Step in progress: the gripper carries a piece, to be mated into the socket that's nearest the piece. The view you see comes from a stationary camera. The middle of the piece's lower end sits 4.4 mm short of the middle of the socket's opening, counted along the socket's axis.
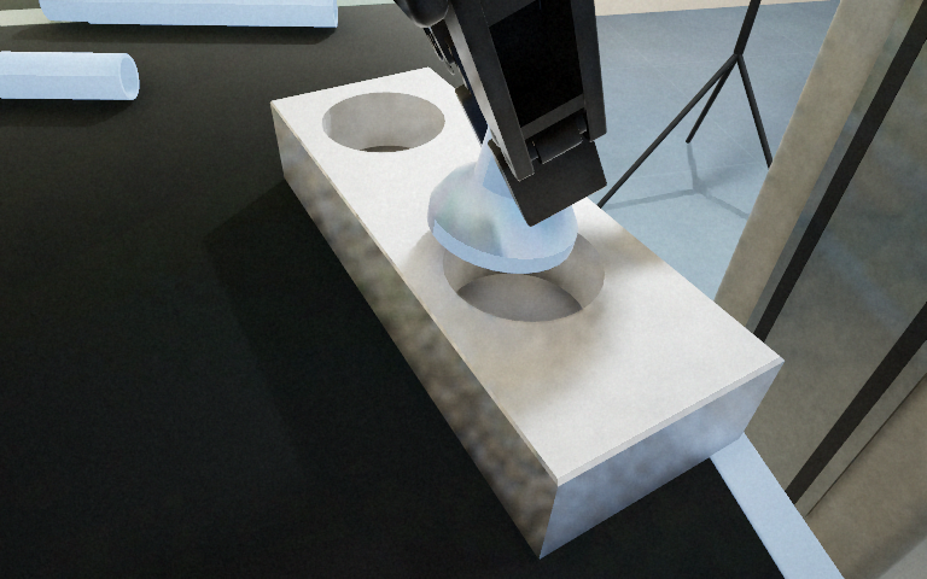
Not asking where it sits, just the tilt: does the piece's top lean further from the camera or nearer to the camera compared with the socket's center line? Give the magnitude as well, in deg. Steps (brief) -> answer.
Lower end at (500, 225)
10 mm back along its center line: (510, 189)
If it were straight, that would be at (503, 190)
The difference has a component of 1.6 px further from the camera
At about 2.52 px/mm, that's 1.6 / 2.52 = 0.6 mm
Its top leans asin(0.6 / 10) = 3° that way, so its lower end points nearer to the camera
Final answer: Further, 3 degrees
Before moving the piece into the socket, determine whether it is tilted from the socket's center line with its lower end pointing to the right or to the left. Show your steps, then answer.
Lower end at (500, 225)
10 mm back along its center line: (510, 189)
If it were straight, that would be at (503, 190)
The difference has a component of 6.0 px to the right
At about 4.44 px/mm, that's 6.0 / 4.44 = 1.4 mm
Its top leans asin(1.4 / 10) = 8° that way, so its lower end points to the left
Final answer: Left
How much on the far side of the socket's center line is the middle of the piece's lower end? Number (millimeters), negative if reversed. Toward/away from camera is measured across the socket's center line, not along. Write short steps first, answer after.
Lower end at (500, 225), socket at (523, 263)
Gap along the axis ≈ 4.4 mm
Pushed straight in, it lands at (499, 240)
Its miss has a component of 20.8 px further from the camera
Scale that way ≈ 2.71 px/mm
Offset = 20.8 / 2.71 = 7.7 mm
Final answer: 7.7
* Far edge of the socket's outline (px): (527, 215)
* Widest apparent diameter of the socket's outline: 162 px
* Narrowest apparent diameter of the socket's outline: 105 px
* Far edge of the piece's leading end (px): (505, 187)
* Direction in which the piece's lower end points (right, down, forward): [-0.17, 0.75, 0.64]
